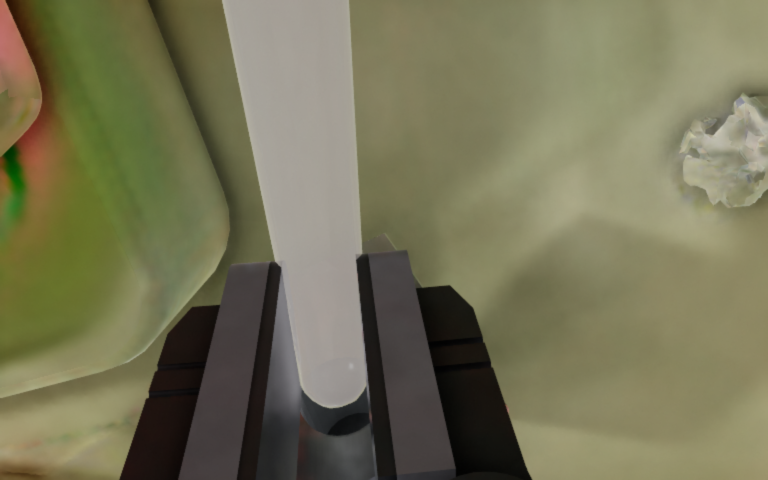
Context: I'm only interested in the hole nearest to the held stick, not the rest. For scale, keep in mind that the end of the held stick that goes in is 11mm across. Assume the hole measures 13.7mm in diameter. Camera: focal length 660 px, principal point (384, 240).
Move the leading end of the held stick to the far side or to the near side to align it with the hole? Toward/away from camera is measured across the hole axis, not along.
far side
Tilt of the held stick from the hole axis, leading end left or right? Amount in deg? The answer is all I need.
left, 10°
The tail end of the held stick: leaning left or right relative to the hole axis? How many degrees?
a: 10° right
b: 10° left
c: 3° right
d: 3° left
a
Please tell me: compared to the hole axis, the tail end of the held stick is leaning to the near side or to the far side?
far side
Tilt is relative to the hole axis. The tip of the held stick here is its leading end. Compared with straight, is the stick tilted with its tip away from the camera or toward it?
It's tilted with its tip toward the camera.
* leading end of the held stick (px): (337, 398)
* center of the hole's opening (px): (341, 394)
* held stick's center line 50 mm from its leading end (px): (294, 48)
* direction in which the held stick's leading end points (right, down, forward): [0.07, 0.89, 0.45]
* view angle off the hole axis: 30°
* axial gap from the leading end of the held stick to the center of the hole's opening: 6.5 mm
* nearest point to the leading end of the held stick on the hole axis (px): (333, 373)
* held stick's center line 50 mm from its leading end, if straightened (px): (242, 131)
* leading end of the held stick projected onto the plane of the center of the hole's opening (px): (345, 419)
